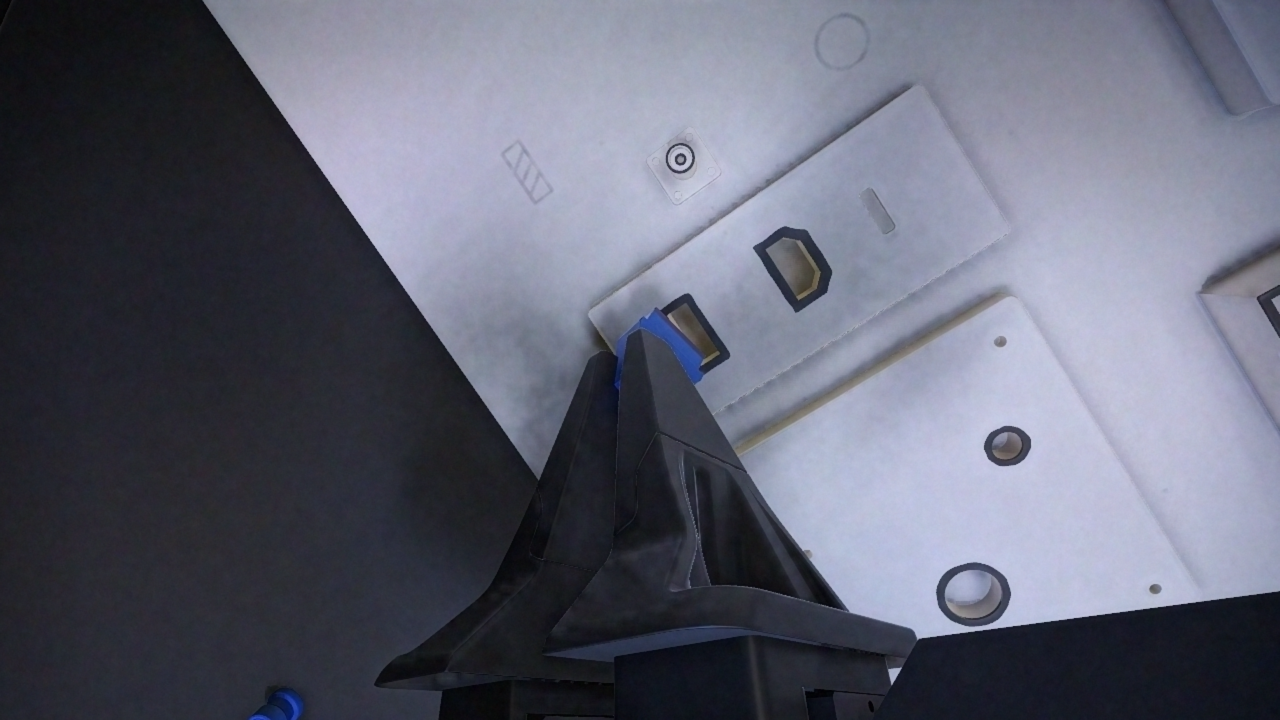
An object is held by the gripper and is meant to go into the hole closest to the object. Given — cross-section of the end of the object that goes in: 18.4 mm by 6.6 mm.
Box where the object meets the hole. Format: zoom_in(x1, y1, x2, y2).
zoom_in(600, 230, 750, 380)
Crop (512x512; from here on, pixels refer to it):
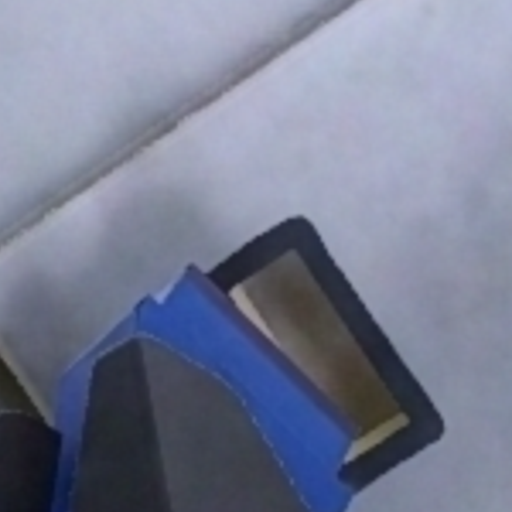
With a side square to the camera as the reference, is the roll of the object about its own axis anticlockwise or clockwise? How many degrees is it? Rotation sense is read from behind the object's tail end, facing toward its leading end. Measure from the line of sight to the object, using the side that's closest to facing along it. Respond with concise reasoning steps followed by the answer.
Across its leading end, its midline runs from (165, 286) to (332, 451)
Square to the camera, that would run from (150, 305) to (349, 433)
So it's rolled about 14° clockwise
Final answer: 14° clockwise
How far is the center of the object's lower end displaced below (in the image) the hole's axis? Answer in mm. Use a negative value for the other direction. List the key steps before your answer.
Leading end at (249, 369), hole at (319, 357)
Gap along the axis ≈ 28.3 mm
Pushed straight in, it lands at (274, 329)
Its miss has a component of 27.9 px toward the top of the picture
Scale that way ≈ 10.87 px/mm
Offset = 27.9 / 10.87 = 2.6 mm
Final answer: -2.6
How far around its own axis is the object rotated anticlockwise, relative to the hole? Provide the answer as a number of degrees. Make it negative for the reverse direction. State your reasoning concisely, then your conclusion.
Across its leading end, its midline runs from (165, 286) to (332, 451)
Matched to the hole, that would run from (179, 276) to (318, 460)
So it's rolled about 10° anticlockwise
Final answer: 10
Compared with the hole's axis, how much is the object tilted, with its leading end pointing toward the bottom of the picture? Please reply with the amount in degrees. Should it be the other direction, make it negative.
-21
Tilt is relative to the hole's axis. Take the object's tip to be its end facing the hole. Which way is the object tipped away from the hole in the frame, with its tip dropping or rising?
rising
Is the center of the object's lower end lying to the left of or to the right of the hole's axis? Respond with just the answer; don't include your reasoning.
left
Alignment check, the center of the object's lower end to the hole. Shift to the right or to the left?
right
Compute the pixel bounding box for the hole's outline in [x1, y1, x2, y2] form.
[225, 246, 412, 467]
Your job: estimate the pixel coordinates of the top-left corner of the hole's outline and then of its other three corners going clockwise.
(225, 291), (294, 246), (412, 423), (343, 467)
